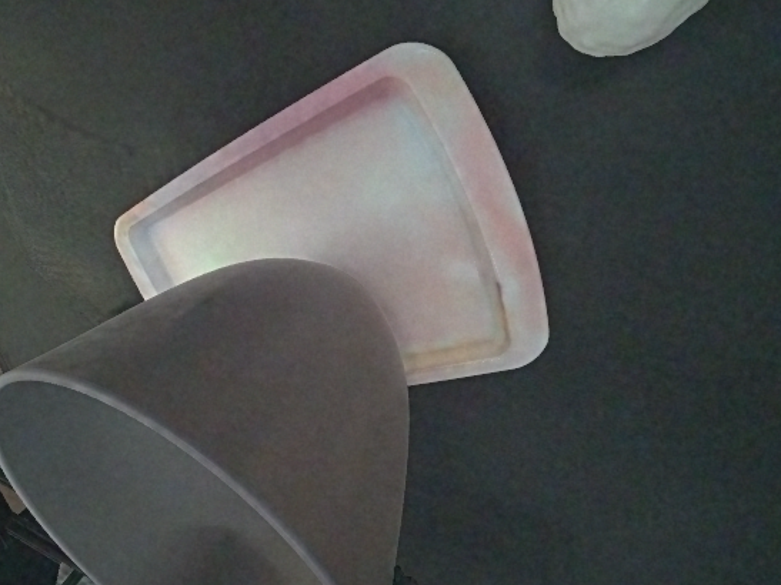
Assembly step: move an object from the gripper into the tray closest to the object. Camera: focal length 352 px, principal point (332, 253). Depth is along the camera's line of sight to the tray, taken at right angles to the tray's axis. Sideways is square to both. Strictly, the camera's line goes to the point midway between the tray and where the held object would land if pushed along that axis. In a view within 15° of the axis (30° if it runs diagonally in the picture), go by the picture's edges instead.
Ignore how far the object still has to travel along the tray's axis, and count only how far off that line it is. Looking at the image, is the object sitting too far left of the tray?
No
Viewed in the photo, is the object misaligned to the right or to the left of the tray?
Right
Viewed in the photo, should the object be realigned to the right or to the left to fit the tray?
Left
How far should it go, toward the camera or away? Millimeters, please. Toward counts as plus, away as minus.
+6.9 mm
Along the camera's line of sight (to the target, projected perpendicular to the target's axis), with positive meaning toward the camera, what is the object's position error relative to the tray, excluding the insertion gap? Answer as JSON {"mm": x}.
{"mm": -6.9}
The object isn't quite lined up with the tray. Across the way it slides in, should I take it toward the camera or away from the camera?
toward
